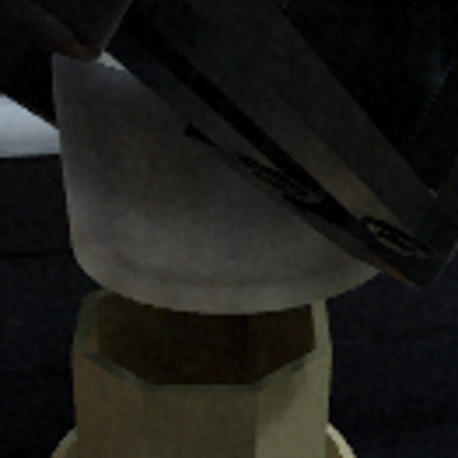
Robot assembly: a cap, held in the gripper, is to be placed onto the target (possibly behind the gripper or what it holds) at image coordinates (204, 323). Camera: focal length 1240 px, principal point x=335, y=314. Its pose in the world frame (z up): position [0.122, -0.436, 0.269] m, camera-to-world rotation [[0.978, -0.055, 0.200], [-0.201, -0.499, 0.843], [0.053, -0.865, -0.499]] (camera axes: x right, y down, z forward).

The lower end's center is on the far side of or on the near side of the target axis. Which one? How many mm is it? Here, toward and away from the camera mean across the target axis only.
3.8 mm to the far side

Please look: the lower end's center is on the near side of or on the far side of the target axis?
Far side

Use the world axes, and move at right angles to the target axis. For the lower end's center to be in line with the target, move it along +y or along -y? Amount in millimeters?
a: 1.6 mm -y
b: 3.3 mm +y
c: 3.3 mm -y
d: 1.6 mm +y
c

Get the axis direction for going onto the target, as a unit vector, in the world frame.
[0.00, 0.00, -1.00]

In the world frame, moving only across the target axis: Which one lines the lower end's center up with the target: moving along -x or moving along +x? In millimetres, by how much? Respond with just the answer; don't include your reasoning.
3.8 mm -x

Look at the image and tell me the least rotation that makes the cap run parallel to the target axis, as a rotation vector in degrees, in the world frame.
[-1, 3, 0]

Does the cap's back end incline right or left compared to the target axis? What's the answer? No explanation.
Left

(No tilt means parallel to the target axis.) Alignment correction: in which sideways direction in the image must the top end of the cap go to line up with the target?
Right

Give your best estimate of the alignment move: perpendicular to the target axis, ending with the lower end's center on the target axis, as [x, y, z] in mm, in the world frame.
[-3.8, -3.3, 0.0]

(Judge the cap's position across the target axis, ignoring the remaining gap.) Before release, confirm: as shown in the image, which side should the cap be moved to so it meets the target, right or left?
Left

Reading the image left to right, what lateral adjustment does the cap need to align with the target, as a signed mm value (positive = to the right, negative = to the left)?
-3.4 mm
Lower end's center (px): x=239, y=231
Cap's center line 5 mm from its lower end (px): x=237, y=184
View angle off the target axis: 59.5°
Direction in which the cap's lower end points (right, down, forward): [0.00, 0.85, 0.52]
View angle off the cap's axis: 62.6°
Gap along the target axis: 8.4 mm
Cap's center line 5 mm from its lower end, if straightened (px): x=239, y=184
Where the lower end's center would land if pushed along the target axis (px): x=237, y=304
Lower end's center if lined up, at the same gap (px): x=204, y=248
